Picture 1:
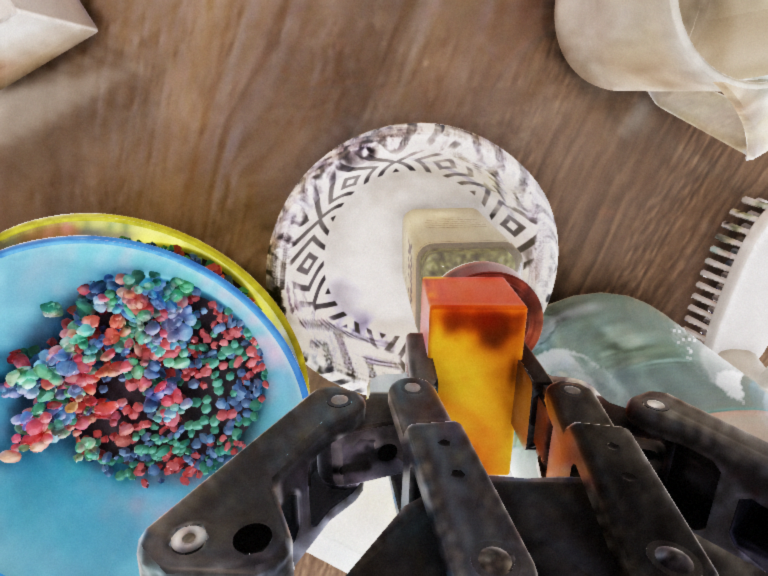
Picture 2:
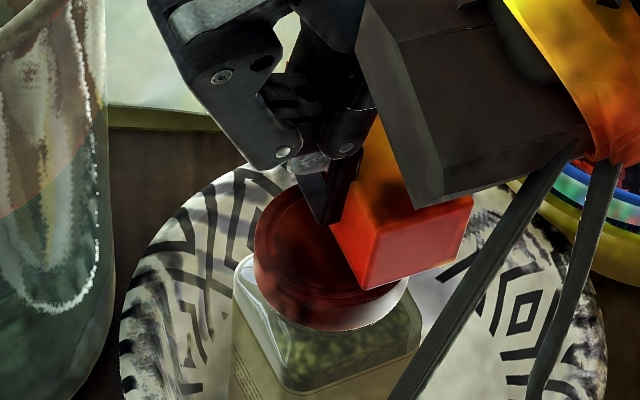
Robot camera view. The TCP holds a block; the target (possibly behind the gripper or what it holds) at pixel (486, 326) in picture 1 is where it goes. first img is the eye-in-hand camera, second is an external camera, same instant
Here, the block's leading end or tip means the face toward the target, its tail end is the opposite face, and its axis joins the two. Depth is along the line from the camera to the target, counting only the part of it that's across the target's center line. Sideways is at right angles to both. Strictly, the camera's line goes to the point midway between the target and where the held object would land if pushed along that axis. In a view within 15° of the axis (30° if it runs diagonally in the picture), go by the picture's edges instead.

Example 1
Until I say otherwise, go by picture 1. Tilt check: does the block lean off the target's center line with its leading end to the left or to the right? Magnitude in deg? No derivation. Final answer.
Right, 0.9 degrees
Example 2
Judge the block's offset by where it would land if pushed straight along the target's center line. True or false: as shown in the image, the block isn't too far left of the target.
False
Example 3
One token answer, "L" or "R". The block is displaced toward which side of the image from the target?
L
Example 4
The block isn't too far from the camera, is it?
Yes, it is.
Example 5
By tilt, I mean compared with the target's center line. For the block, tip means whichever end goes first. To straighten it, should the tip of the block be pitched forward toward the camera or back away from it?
The tip should be pitched forward toward the camera.
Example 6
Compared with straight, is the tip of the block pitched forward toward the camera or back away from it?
The tip is pitched back away from the camera.
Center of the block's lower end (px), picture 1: (458, 354)
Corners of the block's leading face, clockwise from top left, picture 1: (421, 275), (504, 276), (491, 424), (416, 424)
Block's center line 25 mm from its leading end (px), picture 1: (470, 389)
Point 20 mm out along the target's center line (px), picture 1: (500, 353)
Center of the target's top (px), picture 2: (333, 240)
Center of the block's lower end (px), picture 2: (363, 191)
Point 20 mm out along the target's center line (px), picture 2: (338, 197)
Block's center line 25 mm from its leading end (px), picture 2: (377, 138)
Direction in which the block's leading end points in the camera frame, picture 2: [-0.12, 0.56, 0.82]
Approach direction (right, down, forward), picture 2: [-0.06, 0.58, 0.81]
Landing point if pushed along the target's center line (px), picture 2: (361, 208)
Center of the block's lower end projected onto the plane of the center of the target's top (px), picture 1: (454, 343)
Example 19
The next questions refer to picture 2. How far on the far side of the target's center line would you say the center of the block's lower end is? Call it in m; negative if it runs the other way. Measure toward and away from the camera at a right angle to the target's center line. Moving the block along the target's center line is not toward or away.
+0.012
